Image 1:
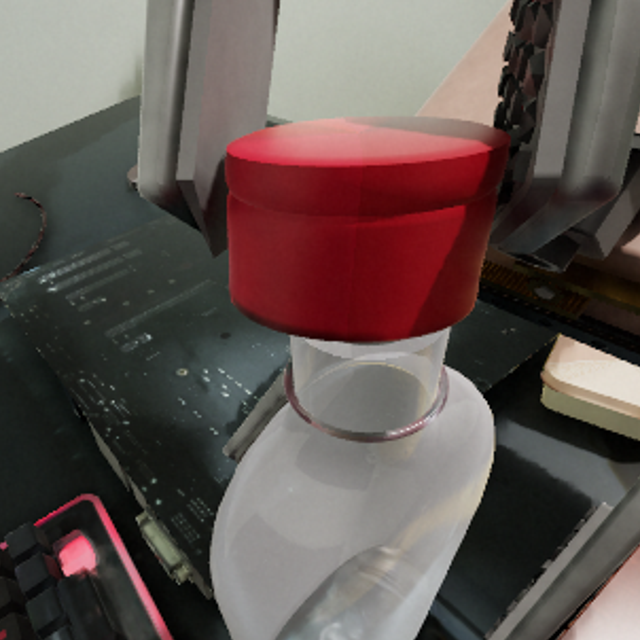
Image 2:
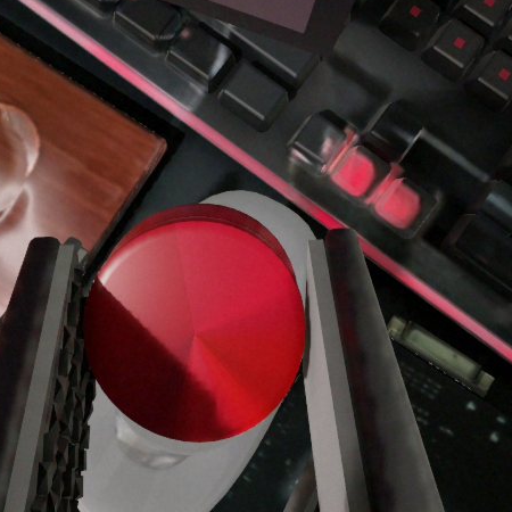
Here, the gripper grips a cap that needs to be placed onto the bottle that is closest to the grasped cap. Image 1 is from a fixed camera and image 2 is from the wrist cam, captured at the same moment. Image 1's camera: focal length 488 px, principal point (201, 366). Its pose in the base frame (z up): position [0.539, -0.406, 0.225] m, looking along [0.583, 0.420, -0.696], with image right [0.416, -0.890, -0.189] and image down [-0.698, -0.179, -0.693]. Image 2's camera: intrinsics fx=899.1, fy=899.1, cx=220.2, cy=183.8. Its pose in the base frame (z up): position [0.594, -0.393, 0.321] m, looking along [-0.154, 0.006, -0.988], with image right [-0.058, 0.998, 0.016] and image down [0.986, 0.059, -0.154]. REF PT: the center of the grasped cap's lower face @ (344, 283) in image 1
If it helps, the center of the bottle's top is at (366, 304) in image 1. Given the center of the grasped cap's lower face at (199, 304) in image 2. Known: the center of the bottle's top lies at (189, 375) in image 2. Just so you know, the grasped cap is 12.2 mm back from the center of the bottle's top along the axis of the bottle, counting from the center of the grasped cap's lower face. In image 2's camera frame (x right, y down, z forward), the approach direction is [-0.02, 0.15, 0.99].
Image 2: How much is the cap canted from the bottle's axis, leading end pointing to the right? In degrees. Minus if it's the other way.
1

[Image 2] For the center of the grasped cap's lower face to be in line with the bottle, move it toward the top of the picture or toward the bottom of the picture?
down
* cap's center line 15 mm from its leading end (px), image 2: (195, 328)

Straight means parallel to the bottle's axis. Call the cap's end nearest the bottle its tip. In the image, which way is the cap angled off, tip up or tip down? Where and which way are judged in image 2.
Tip up

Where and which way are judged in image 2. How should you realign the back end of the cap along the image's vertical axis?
Tilt it up
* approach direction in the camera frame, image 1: [0.19, 0.69, 0.70]
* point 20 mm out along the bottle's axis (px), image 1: (374, 185)
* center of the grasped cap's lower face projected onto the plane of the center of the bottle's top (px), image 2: (200, 305)
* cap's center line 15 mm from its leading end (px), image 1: (355, 161)
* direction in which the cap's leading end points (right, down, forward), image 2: [0.01, -0.08, 1.00]
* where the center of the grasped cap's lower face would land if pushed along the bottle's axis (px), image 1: (343, 351)
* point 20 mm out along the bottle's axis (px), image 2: (186, 383)

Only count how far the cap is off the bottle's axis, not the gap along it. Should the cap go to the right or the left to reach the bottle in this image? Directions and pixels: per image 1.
The right

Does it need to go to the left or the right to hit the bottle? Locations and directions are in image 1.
right
